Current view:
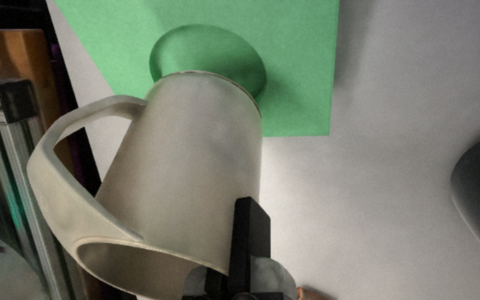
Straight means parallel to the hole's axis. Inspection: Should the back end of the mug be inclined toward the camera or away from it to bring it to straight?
The back end should be inclined 2° away from the camera.
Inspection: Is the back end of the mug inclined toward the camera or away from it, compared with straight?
The back end is inclined 2° toward the camera.
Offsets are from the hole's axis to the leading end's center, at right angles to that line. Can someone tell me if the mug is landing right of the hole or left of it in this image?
It's landing right of it.
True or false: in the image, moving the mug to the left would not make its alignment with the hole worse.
True
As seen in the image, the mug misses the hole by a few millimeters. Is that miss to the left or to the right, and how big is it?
To the right, 4.3 mm
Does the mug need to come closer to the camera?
Yes.
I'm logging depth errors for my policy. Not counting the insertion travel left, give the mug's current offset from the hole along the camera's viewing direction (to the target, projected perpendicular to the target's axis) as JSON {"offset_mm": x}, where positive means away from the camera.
{"offset_mm": 3.5}
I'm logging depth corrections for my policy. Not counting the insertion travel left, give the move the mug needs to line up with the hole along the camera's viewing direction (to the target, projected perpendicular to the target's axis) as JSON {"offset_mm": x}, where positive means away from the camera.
{"offset_mm": -3.5}
